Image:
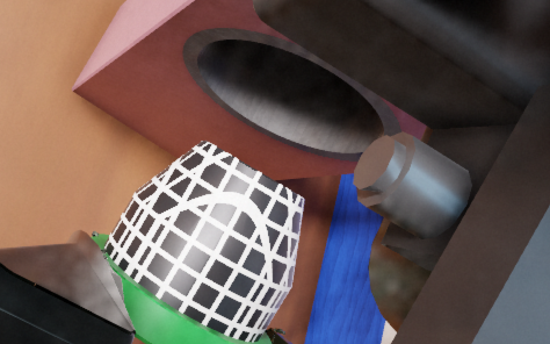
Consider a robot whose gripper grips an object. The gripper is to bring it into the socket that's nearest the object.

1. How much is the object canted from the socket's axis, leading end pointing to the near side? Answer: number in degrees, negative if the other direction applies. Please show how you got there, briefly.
If it were straight, the object would be seen about 73° from end-on
It's seen about 90° from end-on
Its back end leans 90 - 73 = 17° to the far side, so its leading end points to the near side
Answer: 17
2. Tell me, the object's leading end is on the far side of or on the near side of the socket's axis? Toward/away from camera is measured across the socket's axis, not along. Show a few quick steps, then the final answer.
Leading end at (254, 168), socket at (286, 100)
Gap along the axis ≈ 18.2 mm
Pushed straight in, it lands at (289, 97)
Its miss has a component of 4.6 px to the near side
Scale that way ≈ 1.82 px/mm
Offset = 4.6 / 1.82 = 2.5 mm
Answer: near side
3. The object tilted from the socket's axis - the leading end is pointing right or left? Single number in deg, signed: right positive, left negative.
4
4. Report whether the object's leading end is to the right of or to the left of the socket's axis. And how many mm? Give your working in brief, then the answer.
Leading end at (254, 168), socket at (286, 100)
Gap along the axis ≈ 18.2 mm
Pushed straight in, it lands at (289, 97)
Its miss has a component of 1.5 px right
Scale that way ≈ 4.57 px/mm
Offset = 1.5 / 4.57 = 0.3 mm
Answer: 0.3 mm right
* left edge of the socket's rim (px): (197, 58)
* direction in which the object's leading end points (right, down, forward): [0.51, -0.86, -0.06]
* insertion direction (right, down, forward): [0.46, -0.86, 0.23]
